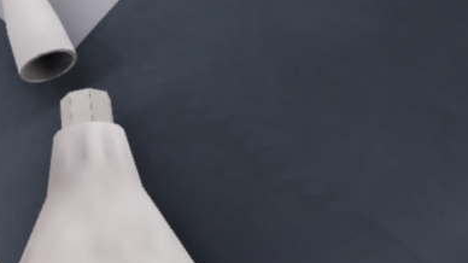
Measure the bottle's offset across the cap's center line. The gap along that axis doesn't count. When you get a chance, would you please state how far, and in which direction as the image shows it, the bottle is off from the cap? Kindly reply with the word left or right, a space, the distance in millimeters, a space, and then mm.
right 5 mm

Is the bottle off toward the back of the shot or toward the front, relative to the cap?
Toward the front

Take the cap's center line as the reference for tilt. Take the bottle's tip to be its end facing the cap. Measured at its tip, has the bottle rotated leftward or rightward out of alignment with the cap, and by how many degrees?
Rightward, 16°

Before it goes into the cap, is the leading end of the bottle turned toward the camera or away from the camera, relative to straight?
away

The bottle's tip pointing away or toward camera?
away
